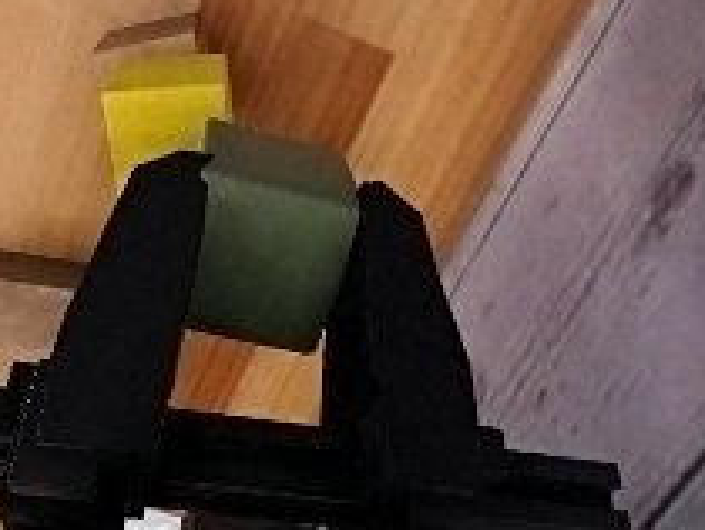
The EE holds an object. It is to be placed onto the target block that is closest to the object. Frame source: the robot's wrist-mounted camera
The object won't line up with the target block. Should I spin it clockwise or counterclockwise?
Spin it 20° counterclockwise.
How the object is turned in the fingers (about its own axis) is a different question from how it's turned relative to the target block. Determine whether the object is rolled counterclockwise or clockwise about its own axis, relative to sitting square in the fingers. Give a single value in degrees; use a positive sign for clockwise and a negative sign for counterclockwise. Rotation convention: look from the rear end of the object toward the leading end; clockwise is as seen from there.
+6
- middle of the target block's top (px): [170, 147]
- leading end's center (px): [256, 200]
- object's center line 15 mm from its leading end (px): [258, 236]
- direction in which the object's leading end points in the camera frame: [-0.03, -0.42, 0.91]
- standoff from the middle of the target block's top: 30.7 mm
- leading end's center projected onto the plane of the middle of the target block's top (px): [252, 145]
